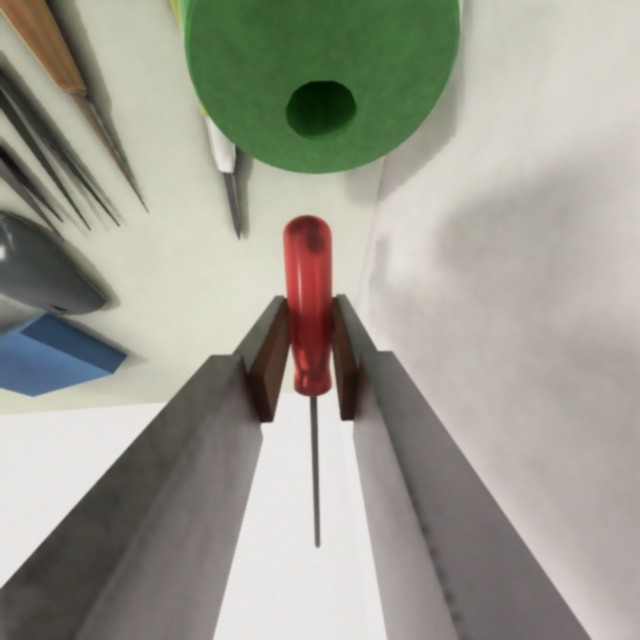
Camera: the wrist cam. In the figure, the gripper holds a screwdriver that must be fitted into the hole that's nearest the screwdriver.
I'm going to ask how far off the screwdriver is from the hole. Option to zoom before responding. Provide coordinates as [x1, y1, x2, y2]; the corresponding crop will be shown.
[110, 0, 480, 370]
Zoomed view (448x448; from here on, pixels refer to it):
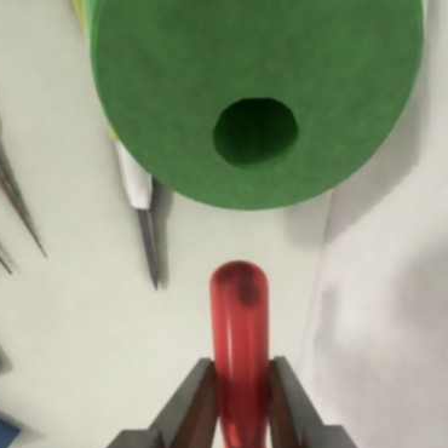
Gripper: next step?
Shift the screwdriver 5.7 mm to the right and 4.8 mm nearer to the camera. Then push it straight in.
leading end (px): x=238, y=262
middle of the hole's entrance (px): x=255, y=140
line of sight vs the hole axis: 56°
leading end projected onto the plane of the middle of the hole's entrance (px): x=234, y=155
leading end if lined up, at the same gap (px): x=258, y=256
